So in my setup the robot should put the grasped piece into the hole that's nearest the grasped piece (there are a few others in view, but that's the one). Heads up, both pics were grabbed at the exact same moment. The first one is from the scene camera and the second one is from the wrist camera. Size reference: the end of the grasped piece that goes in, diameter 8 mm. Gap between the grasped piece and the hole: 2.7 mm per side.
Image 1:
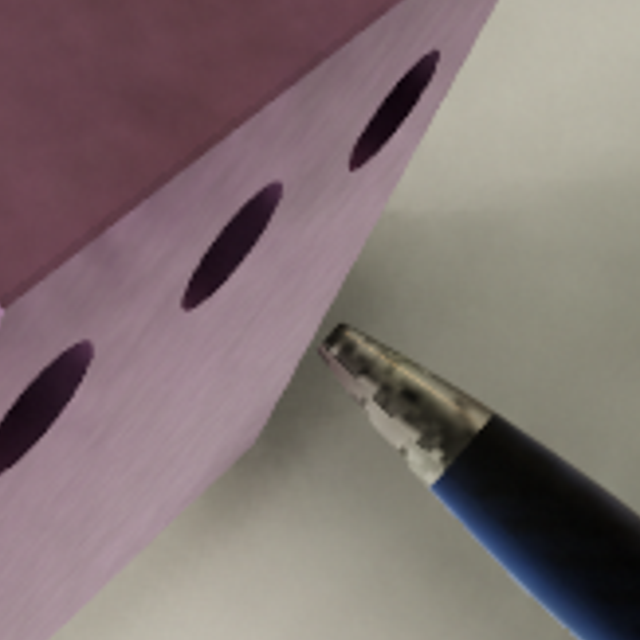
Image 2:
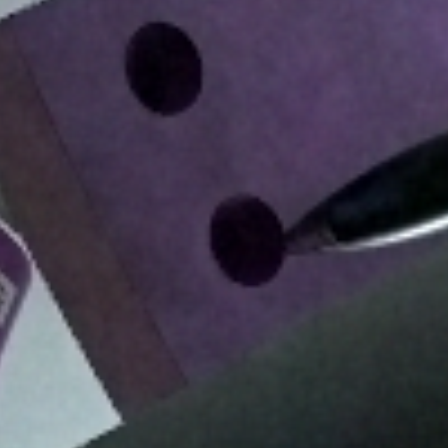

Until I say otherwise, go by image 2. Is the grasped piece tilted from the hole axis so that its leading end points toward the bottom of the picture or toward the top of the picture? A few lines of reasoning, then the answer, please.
Leading end at (290, 243)
20 mm back along its center line: (376, 209)
If it were straight, that would be at (369, 222)
The difference has a component of 10.9 px toward the top of the picture
At about 7.89 px/mm, that's 10.9 / 7.89 = 1.4 mm
Its tail end leans asin(1.4 / 20) = 4° that way, so its leading end points toward the bottom of the picture
=> Down

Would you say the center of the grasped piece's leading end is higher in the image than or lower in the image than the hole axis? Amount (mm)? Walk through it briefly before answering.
Leading end at (290, 243), hole at (248, 240)
Gap along the axis ≈ 11.4 mm
Pushed straight in, it lands at (250, 253)
Its miss has a component of 14.0 px toward the bottom of the picture
Scale that way ≈ 7.08 px/mm
Offset = 14.0 / 7.08 = 2.0 mm
=> Lower, 2.0 mm

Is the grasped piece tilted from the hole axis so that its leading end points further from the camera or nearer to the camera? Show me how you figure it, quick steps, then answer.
Leading end at (290, 243)
20 mm back along its center line: (376, 209)
If it were straight, that would be at (369, 222)
The difference has a component of 10.0 px further from the camera
At about 6.0 px/mm, that's 10.0 / 6.0 = 1.7 mm
Its tail end leans asin(1.7 / 20) = 5° that way, so its leading end points nearer to the camera
=> Nearer
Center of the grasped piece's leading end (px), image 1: (329, 336)
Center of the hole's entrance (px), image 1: (232, 246)
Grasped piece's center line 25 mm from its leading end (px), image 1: (557, 532)
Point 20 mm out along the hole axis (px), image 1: (418, 394)
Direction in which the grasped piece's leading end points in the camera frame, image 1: [-0.76, -0.65, -0.06]
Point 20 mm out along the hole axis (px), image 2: (320, 220)
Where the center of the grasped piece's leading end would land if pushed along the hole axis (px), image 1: (222, 251)

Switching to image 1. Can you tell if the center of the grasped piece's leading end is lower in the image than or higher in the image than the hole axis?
Lower

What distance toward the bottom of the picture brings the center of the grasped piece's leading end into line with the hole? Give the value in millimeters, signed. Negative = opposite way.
-0.8

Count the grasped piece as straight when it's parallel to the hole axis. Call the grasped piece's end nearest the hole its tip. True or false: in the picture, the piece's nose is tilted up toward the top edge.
True

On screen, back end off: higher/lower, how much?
Lower, 2°
